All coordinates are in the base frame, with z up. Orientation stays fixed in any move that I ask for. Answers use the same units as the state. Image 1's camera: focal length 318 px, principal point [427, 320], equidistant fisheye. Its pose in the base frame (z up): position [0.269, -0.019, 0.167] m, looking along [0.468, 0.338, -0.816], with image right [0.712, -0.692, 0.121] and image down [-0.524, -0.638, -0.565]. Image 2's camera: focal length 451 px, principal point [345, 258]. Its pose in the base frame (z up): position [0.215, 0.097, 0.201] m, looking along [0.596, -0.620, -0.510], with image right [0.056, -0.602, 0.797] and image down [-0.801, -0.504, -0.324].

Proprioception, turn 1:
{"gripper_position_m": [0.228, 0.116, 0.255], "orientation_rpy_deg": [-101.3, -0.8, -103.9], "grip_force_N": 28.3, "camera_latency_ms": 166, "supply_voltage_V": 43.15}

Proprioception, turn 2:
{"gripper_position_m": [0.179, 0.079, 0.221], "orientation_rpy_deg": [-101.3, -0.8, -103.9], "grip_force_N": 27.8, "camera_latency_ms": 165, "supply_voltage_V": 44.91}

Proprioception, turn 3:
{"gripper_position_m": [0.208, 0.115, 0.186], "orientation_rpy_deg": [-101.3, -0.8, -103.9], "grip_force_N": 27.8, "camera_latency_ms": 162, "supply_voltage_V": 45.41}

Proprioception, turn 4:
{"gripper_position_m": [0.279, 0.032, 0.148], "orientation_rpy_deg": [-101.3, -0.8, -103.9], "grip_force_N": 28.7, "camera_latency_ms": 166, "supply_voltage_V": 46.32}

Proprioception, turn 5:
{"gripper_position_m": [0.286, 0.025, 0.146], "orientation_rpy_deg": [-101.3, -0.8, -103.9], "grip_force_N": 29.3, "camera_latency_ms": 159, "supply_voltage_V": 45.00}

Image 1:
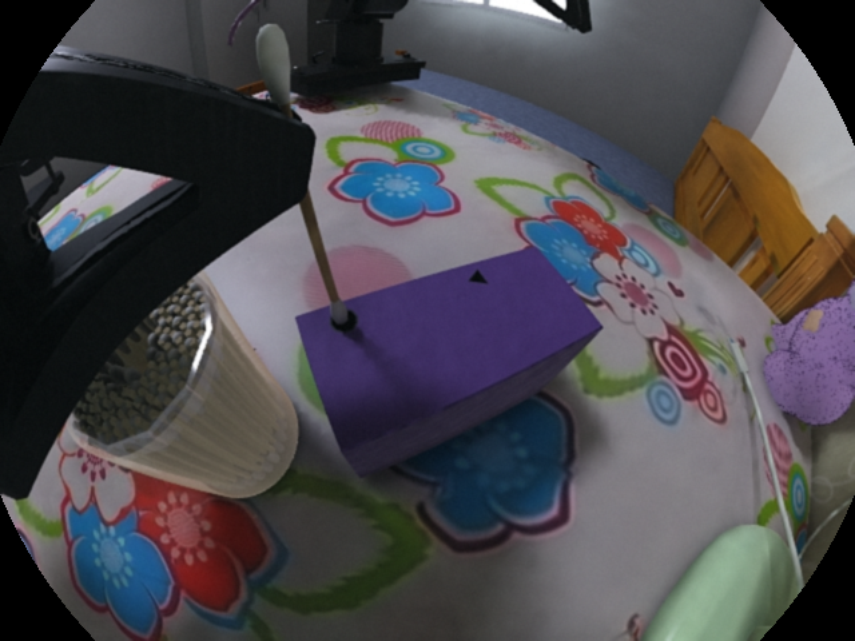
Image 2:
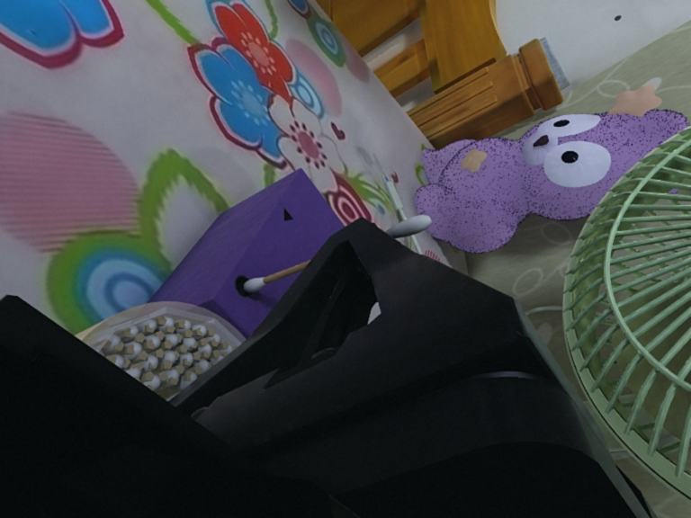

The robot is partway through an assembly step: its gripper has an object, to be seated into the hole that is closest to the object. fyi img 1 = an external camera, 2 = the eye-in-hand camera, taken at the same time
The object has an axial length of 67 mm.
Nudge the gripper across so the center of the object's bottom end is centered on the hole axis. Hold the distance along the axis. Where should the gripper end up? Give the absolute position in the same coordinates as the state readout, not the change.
[0.287, 0.025, 0.146]
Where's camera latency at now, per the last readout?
159 ms
